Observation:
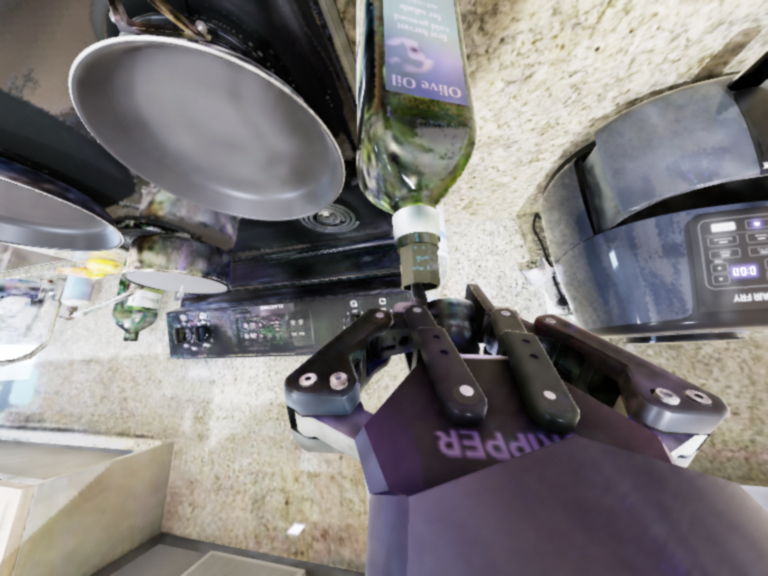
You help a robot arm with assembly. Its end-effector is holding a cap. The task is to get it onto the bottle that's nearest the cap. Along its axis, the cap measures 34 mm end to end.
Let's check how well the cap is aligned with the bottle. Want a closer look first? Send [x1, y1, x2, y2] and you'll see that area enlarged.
[370, 230, 520, 380]
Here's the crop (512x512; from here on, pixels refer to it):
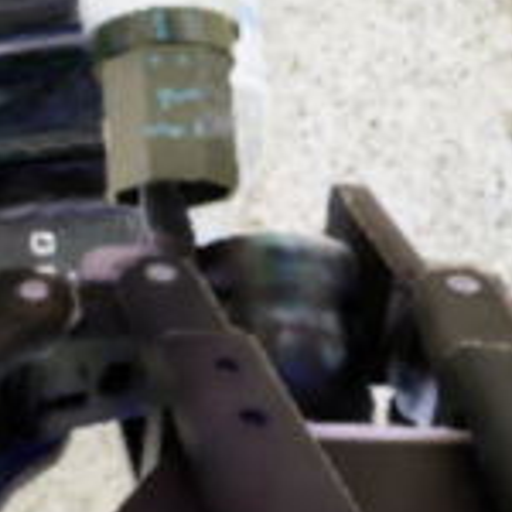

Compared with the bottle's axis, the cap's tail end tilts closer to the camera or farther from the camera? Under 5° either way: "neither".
Closer

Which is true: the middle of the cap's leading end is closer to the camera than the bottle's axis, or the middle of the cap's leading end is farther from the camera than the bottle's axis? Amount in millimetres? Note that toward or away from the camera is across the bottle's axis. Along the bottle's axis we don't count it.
Can't tell exactly from this view: probably between 6.0 mm closer and 6.0 mm farther. A closer look or another angle would help.

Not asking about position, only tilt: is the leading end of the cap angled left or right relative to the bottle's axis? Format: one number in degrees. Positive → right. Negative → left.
2

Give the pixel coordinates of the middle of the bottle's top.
[171, 195]

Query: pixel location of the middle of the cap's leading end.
[265, 265]

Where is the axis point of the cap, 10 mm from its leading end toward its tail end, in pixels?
[269, 319]

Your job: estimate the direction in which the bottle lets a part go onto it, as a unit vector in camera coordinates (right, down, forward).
[-0.03, -0.97, 0.25]

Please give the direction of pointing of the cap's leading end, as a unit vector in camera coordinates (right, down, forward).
[0.04, -0.90, 0.43]

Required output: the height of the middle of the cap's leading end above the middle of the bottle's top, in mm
14.8

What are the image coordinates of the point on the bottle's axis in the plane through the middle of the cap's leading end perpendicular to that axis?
[177, 273]

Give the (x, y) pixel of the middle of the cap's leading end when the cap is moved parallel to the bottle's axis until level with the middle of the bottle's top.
[258, 185]
